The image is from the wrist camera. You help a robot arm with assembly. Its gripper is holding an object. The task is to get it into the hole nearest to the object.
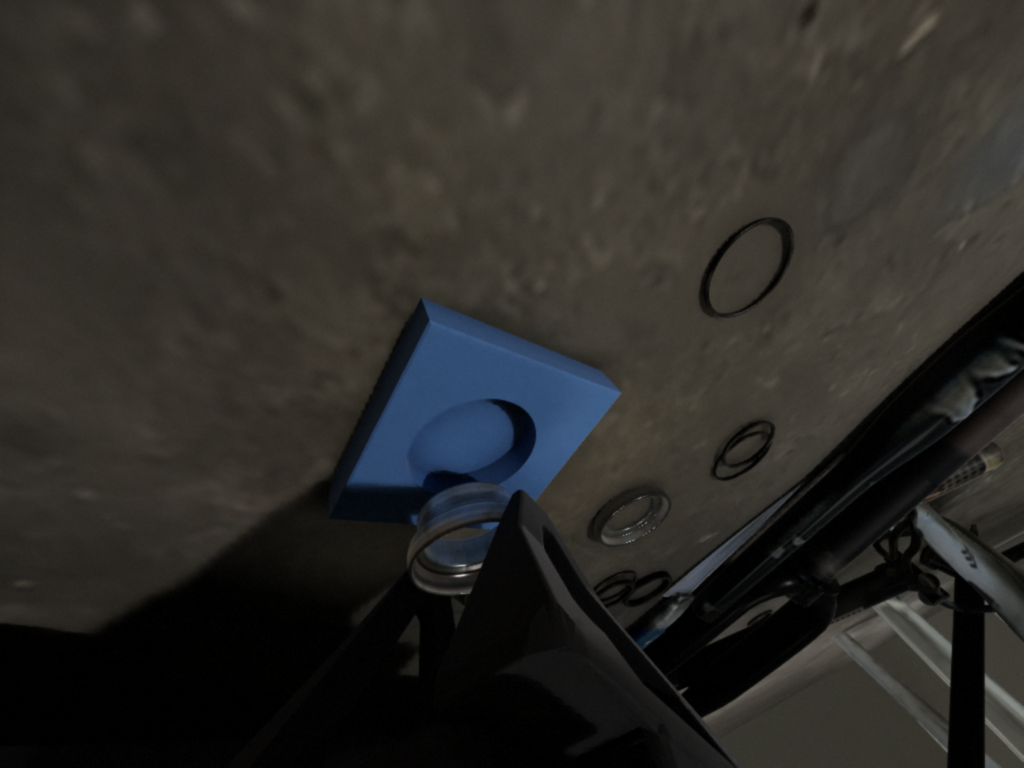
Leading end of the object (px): (466, 513)
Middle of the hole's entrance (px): (474, 451)
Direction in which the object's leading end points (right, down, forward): [-0.26, -0.59, 0.76]
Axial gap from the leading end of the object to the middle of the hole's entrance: 8.9 mm
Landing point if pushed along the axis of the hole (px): (460, 493)
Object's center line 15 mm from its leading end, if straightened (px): (478, 552)

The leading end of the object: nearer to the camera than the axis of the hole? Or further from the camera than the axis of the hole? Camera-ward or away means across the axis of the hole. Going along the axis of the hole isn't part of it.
Further

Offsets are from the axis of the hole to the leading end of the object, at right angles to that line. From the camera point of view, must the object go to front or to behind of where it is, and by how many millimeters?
To front, 18.9 mm

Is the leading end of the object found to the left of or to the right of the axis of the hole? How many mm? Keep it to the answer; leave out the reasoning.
Left, 8.9 mm

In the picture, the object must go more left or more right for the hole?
More right

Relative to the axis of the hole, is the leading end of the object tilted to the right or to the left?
Right

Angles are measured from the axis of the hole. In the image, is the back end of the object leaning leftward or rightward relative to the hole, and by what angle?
Leftward, 3.8°
